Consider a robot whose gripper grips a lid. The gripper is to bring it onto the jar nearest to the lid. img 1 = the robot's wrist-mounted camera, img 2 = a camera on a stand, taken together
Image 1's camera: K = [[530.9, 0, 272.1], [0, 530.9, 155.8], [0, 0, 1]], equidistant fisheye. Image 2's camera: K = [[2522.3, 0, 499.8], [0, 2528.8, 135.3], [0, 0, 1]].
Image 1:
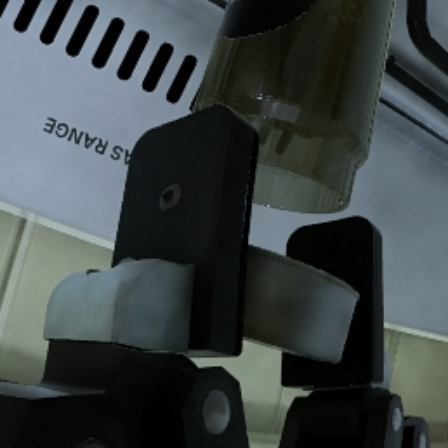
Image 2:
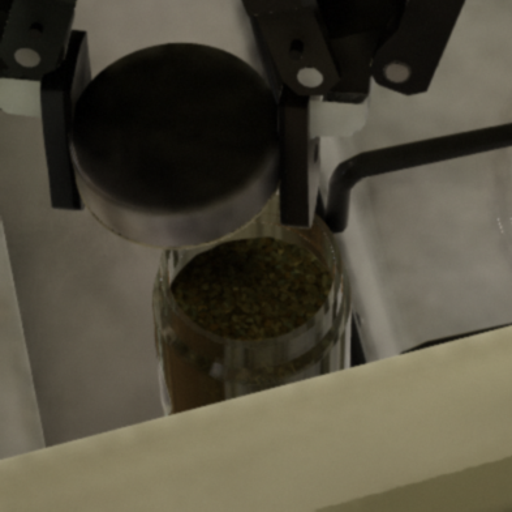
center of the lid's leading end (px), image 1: [244, 264]
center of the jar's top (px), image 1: [266, 188]
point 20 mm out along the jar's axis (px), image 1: [244, 269]
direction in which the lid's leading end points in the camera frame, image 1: [0.28, -0.89, 0.35]
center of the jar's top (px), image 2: [250, 267]
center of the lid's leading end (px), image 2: [180, 161]
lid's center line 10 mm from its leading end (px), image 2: [175, 135]
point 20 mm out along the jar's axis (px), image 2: [248, 219]
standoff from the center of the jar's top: 21.1 mm
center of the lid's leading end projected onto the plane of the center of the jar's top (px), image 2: [185, 213]
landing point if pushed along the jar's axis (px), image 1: [270, 163]
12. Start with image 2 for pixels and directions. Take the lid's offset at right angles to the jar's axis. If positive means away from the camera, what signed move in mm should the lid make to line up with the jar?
-15.4 mm
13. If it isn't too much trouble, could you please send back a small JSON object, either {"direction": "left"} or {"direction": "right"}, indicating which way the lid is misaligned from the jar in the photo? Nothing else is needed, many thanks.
{"direction": "left"}
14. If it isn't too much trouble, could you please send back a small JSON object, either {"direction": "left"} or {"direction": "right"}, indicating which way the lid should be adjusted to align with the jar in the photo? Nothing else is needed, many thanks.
{"direction": "right"}
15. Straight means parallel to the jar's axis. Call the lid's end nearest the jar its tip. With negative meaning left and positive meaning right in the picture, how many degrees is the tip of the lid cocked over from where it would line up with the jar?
3.8°
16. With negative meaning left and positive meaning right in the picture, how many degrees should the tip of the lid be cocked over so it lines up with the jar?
-3.8°
